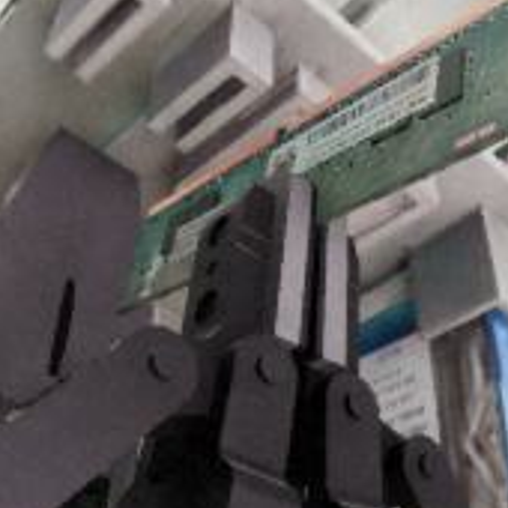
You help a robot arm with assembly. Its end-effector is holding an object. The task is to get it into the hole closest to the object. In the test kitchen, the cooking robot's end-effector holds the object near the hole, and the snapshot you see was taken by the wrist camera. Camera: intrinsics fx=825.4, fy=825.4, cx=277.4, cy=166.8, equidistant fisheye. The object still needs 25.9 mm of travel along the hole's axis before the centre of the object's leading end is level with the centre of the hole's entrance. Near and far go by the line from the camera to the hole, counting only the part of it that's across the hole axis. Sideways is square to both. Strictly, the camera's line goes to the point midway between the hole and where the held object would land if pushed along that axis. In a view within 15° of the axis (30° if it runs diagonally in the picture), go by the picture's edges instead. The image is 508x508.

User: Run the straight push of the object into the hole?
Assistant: Not yet. Swing the object's tail end 4 degrees toward the top of the picture and 15 degrees further from the camera, pivoting on its leading end. Shift the object 3.1 mm toward the bottom of the picture and 10.4 mm nearer to the camera. Then push it straight in.
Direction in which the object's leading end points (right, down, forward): [-0.61, 0.34, 0.71]
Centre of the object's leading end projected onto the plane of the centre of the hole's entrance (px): (79, 301)
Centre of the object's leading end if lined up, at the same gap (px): (117, 288)
